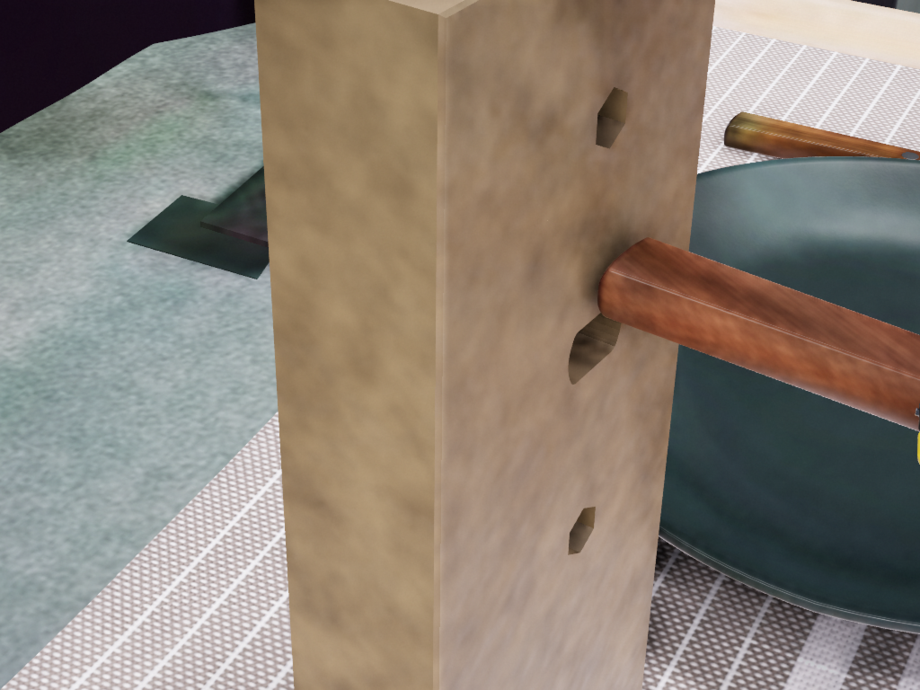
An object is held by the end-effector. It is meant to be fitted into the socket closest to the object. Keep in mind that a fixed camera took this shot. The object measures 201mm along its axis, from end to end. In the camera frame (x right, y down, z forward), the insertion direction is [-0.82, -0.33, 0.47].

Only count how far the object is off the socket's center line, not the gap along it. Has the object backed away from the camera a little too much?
No
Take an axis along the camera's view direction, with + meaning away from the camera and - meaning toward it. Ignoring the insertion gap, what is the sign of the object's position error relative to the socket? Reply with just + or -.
-
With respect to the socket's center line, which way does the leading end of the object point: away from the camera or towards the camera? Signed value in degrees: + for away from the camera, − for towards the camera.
0
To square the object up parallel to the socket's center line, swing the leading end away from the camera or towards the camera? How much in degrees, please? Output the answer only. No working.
0°
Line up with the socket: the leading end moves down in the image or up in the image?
down
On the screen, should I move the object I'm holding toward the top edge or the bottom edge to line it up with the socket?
bottom
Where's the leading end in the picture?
(613, 272)
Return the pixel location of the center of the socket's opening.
(595, 341)
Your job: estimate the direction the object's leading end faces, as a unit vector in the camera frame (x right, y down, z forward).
[-0.82, -0.33, 0.46]
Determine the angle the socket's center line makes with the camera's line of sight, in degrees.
67
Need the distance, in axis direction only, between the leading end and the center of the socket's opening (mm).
0.6
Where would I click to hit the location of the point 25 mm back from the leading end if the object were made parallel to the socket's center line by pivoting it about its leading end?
(749, 320)
